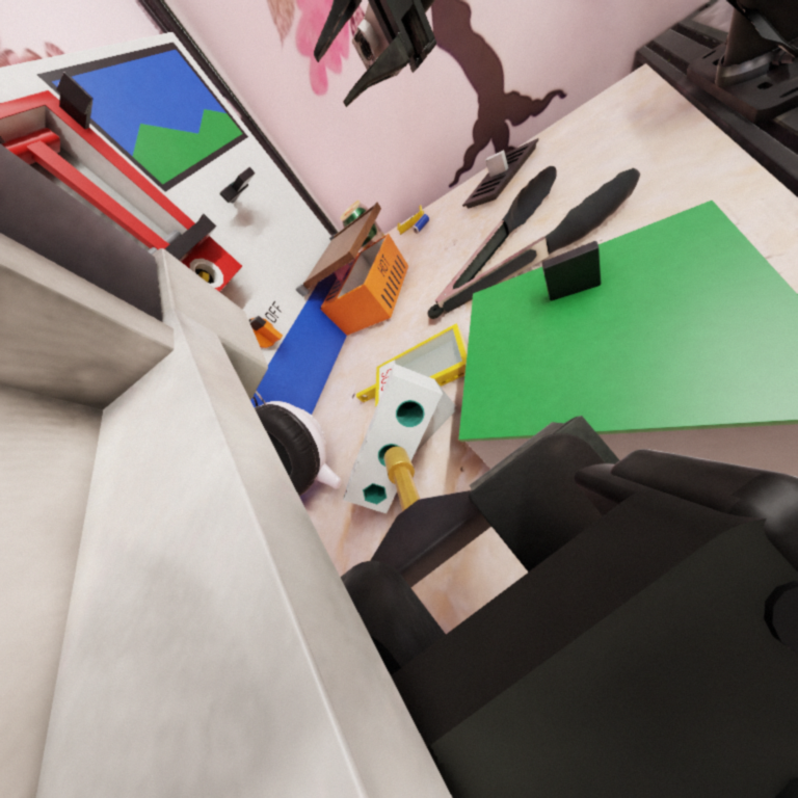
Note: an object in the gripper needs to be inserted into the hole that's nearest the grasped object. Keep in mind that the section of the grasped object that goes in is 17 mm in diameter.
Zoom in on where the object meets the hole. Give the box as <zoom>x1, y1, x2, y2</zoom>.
<zoom>330, 400, 440, 510</zoom>
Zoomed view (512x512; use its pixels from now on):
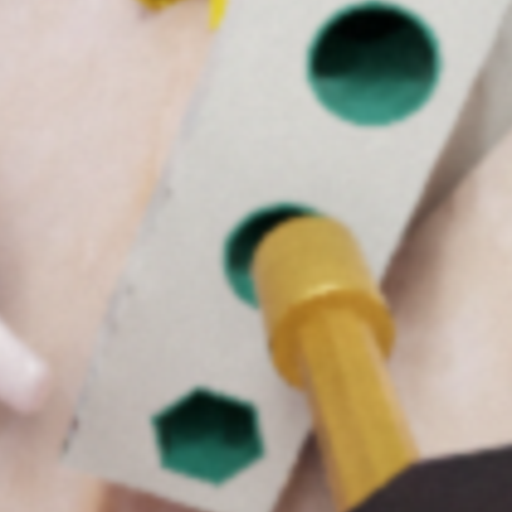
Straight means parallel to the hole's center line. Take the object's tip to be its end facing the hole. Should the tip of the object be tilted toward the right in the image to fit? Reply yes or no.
yes
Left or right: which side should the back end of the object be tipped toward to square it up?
Left
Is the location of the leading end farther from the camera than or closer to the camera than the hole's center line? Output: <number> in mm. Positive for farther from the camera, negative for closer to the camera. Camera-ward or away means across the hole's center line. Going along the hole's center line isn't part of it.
-8.1
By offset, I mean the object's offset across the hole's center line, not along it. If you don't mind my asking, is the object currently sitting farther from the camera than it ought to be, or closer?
closer
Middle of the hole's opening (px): (286, 260)
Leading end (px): (305, 259)
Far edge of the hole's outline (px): (285, 310)
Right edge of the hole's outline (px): (345, 262)
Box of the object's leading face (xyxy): [251, 211, 359, 307]
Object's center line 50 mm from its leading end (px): (380, 485)
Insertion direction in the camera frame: [0.00, -0.31, 0.95]
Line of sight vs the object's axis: 31.5°
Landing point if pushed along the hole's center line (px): (306, 216)
